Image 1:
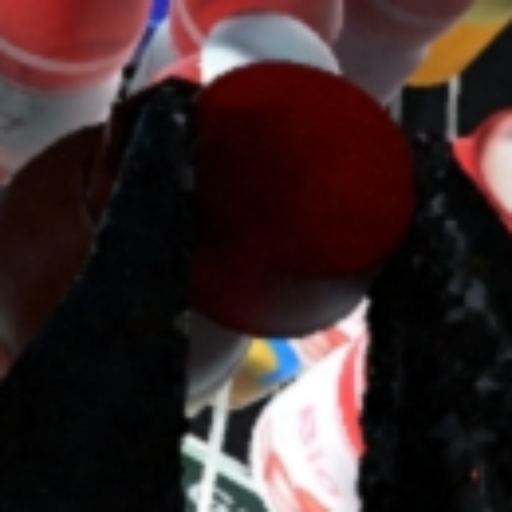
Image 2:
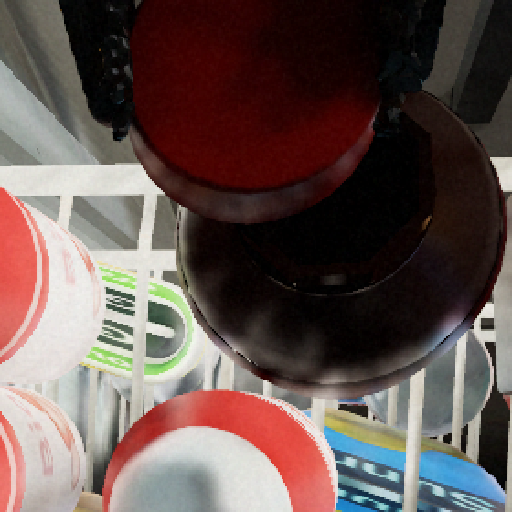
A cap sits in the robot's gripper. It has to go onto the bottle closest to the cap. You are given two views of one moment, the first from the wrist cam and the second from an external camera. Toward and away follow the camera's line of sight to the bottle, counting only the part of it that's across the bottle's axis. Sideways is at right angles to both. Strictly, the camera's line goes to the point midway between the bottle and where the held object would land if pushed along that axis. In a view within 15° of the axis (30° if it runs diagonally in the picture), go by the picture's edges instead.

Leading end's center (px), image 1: [266, 223]
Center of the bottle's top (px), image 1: [194, 151]
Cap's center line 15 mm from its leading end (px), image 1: [301, 163]
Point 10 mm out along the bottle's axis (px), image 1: [217, 113]
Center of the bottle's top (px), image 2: [332, 183]
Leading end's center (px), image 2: [250, 96]
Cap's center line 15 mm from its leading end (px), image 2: [252, 62]
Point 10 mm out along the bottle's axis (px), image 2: [331, 167]
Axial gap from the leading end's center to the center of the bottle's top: 4.5 mm
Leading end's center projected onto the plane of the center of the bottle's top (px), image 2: [253, 106]
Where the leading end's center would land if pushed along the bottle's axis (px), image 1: [253, 238]

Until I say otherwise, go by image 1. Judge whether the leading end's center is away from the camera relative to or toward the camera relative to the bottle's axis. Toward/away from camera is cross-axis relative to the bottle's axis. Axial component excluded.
Toward

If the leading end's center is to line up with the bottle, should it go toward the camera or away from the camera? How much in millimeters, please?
Away, 5.6 mm

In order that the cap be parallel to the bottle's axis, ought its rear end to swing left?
No

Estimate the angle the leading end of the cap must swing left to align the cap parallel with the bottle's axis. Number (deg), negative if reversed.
+5
